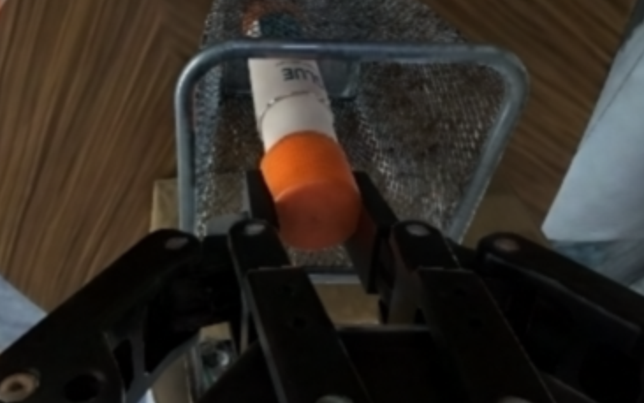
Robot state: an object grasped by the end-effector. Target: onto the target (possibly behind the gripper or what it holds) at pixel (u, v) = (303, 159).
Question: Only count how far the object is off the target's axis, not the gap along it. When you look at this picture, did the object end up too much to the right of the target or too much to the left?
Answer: left
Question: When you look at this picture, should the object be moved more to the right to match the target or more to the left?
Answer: right
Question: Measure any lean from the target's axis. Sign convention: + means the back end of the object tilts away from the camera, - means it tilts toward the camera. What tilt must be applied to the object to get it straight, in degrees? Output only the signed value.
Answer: +6
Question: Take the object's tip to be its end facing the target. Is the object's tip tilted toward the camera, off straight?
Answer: No.
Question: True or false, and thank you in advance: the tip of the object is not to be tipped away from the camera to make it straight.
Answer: True
